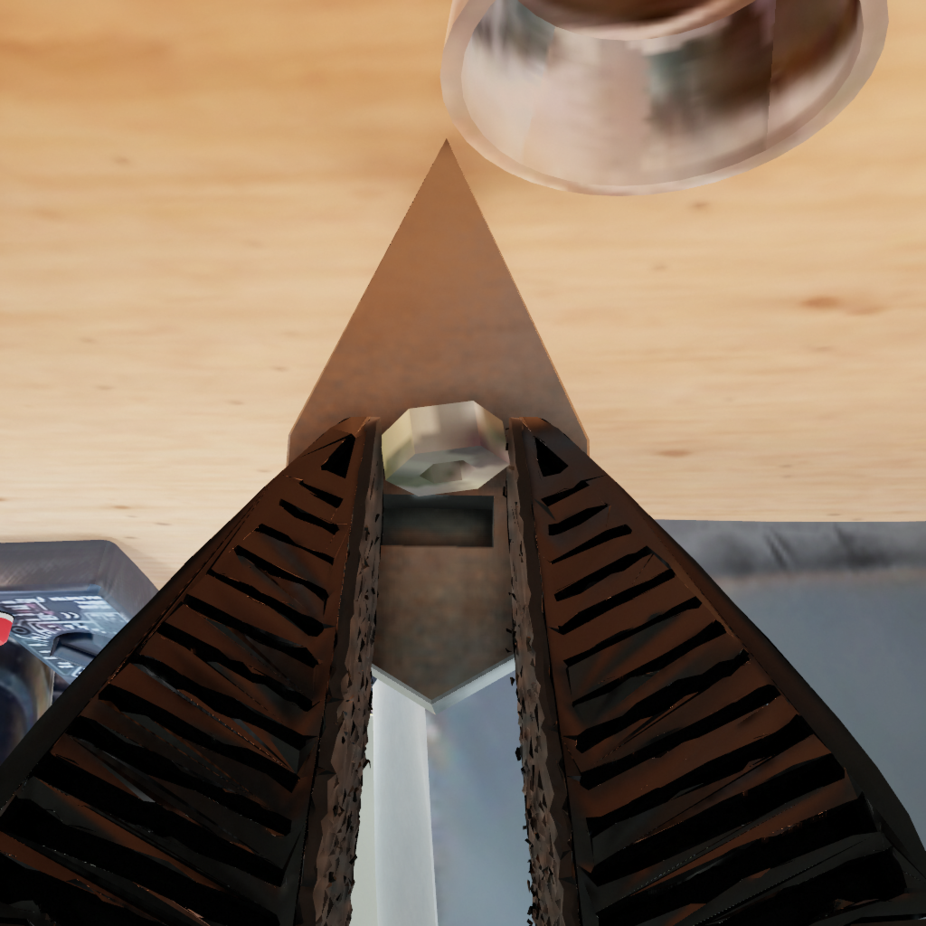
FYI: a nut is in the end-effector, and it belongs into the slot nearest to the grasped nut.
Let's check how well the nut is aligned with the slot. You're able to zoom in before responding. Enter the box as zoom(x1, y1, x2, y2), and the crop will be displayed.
zoom(300, 380, 530, 610)
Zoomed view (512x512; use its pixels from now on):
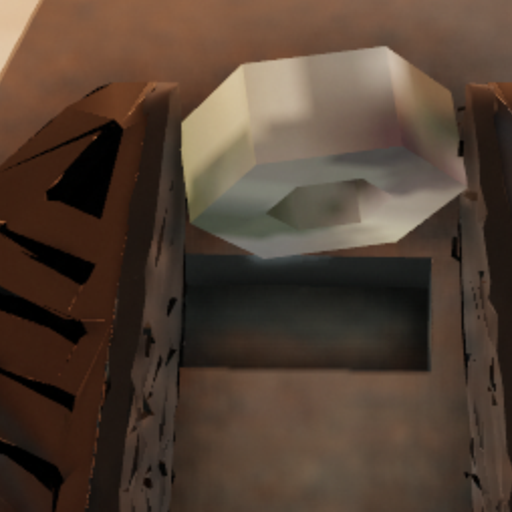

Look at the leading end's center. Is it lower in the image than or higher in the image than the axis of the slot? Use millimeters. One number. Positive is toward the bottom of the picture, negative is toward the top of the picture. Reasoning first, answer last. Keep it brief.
Leading end at (322, 203), slot at (303, 312)
Gap along the axis ≈ 21.5 mm
Pushed straight in, it lands at (330, 315)
Its miss has a component of 3.0 px toward the bottom of the picture
Scale that way ≈ 16.61 px/mm
Offset = 3.0 / 16.61 = 0.2 mm
Answer: 0.2

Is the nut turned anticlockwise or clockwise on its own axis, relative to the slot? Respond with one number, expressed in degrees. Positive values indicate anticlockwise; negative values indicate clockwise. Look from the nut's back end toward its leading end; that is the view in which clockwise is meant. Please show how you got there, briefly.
Across its leading end, its midline runs from (239, 214) to (405, 193)
Matched to the slot, that would run from (239, 202) to (406, 205)
So it's rolled about 9° anticlockwise
Answer: 9

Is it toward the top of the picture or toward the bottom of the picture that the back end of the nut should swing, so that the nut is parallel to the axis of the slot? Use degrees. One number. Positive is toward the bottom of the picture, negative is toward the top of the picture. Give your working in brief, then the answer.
Leading end at (322, 203)
10 mm back along its center line: (321, 116)
If it were straight, that would be at (318, 136)
The difference has a component of 20.3 px toward the top of the picture
At about 20.9 px/mm, that's 20.3 / 20.9 = 1.0 mm
Its back end leans asin(1.0 / 10) = 6° that way, so its leading end points toward the bottom of the picture
Answer: 6

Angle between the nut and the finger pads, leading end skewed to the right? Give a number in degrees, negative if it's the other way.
0

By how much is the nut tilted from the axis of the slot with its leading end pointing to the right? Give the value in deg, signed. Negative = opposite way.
-1

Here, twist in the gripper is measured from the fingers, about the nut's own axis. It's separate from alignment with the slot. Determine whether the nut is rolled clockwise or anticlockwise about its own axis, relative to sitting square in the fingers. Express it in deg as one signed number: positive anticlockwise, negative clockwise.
8
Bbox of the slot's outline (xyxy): [172, 253, 431, 371]
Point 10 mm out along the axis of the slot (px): (297, 264)
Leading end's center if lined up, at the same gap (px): (290, 200)
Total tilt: 6 degrees
